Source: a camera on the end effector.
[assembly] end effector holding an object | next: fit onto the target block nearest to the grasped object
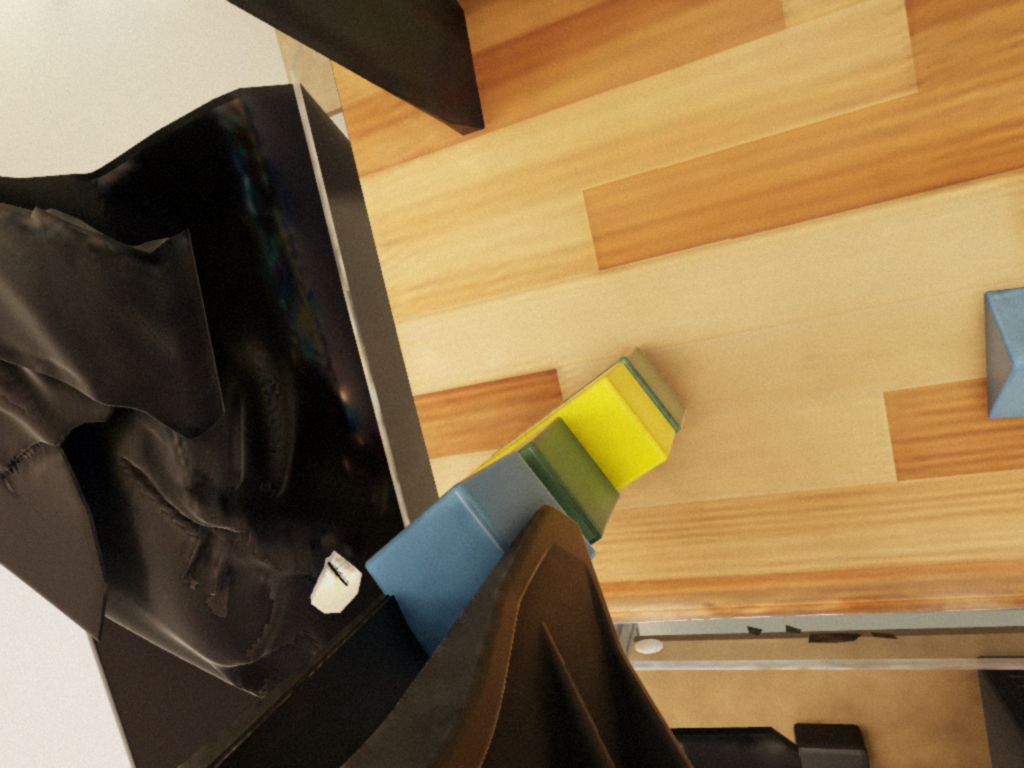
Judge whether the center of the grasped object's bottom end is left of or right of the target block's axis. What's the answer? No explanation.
Right
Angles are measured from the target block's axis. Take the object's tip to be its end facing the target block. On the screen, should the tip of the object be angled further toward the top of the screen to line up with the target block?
Yes
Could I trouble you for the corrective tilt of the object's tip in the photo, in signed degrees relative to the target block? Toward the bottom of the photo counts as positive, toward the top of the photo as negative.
-3°
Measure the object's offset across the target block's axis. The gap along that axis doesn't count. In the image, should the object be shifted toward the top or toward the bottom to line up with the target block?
Toward the bottom
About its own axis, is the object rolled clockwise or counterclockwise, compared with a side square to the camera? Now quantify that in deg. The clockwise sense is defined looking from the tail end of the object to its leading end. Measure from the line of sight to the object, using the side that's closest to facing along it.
Clockwise, 4 degrees
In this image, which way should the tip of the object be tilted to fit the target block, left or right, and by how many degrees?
Left, 4 degrees
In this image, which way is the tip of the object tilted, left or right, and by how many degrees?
Right, 4 degrees
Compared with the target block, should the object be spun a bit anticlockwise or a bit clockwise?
clockwise
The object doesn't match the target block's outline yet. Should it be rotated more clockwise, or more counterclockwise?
It should be rotated more clockwise.
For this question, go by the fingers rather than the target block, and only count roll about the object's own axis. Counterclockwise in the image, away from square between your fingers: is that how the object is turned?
Yes
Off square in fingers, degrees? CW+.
-13°
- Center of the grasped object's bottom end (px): (511,534)
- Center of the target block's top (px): (522,520)
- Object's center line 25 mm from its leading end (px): (462,580)
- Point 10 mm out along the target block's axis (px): (509,537)
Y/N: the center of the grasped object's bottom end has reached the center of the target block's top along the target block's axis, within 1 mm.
No
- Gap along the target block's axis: 12 mm
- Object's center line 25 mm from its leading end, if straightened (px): (469,588)
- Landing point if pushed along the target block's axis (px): (527,514)
